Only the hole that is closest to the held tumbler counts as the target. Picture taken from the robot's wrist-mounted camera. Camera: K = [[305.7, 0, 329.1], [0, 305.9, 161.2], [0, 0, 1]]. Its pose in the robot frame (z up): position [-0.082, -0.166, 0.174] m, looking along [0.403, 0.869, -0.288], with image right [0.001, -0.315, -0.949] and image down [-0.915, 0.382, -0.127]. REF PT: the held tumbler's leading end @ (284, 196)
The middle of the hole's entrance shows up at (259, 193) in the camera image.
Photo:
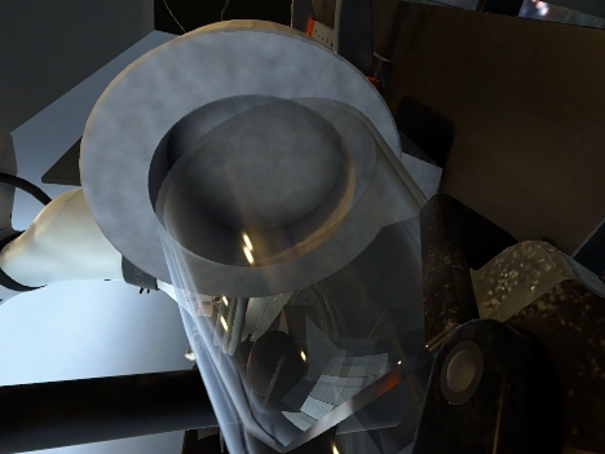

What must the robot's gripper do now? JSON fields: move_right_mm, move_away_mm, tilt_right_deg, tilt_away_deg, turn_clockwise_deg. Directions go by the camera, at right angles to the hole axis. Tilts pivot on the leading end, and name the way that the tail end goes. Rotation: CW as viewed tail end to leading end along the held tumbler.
{"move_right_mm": -9.0, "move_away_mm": 8.2, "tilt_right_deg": -16, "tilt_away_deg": -17, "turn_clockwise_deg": 0}
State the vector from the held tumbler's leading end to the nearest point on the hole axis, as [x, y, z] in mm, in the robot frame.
[-6.4, 7.6, 7.0]
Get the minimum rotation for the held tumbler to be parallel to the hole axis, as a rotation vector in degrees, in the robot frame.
[-12, 15, 12]
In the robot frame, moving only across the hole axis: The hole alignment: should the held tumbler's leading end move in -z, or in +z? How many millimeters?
+z, 7.0 mm
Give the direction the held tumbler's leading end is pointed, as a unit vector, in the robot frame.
[0.84, 0.43, 0.33]
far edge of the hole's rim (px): (265, 266)
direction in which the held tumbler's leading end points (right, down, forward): [-0.45, -0.64, 0.62]
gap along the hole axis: 16.4 mm
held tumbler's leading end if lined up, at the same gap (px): (259, 218)
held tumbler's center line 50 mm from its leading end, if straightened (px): (303, 336)
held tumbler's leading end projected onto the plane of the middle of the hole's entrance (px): (281, 173)
